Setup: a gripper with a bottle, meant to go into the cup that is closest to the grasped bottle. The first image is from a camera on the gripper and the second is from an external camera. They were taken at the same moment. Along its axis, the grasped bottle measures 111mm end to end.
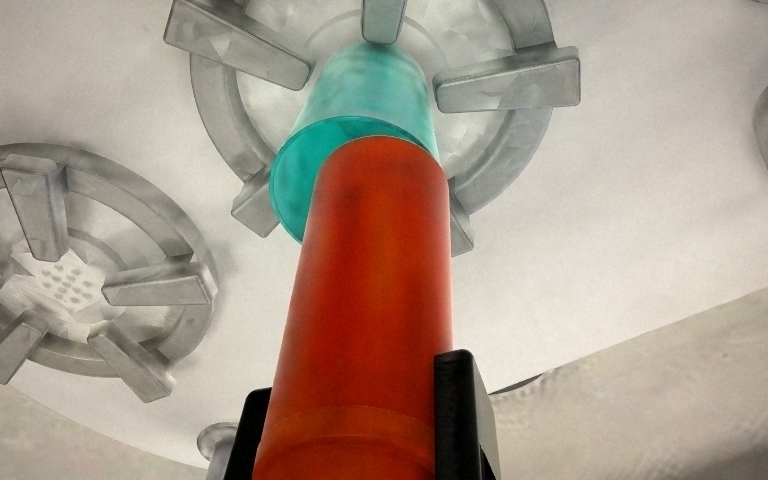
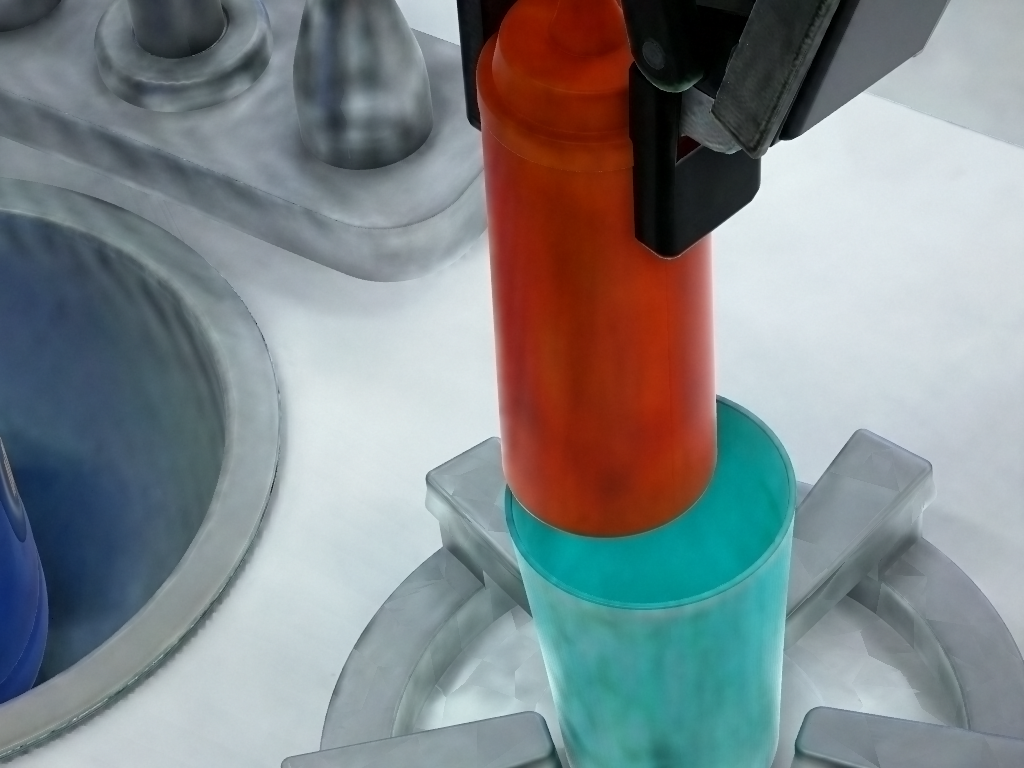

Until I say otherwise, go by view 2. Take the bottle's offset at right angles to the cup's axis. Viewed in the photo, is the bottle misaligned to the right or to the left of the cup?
Left
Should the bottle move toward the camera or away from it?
toward
